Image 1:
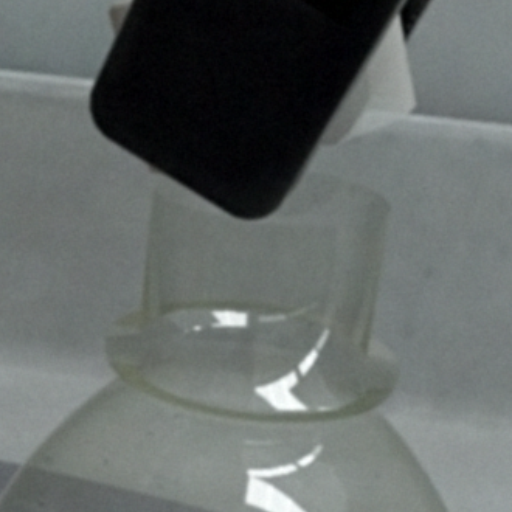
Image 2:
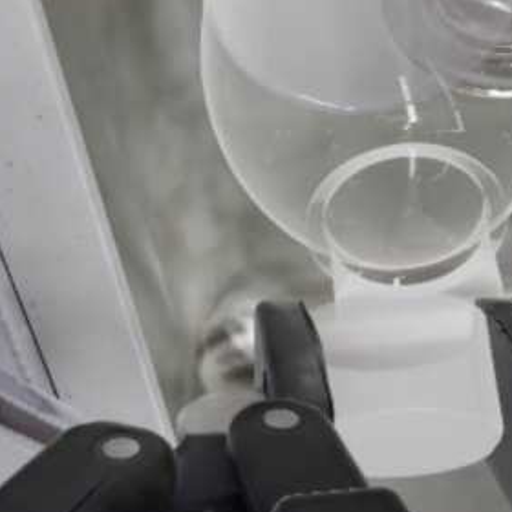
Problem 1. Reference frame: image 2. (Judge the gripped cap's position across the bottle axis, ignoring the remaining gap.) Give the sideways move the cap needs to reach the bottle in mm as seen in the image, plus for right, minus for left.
+5.3 mm

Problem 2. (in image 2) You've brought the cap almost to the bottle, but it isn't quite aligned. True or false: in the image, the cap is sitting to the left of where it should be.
True

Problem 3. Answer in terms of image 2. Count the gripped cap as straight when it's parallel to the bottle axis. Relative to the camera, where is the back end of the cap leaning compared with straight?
Away from the camera

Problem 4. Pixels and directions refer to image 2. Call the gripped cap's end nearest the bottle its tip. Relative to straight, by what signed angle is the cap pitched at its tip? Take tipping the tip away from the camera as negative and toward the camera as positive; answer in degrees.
+19°
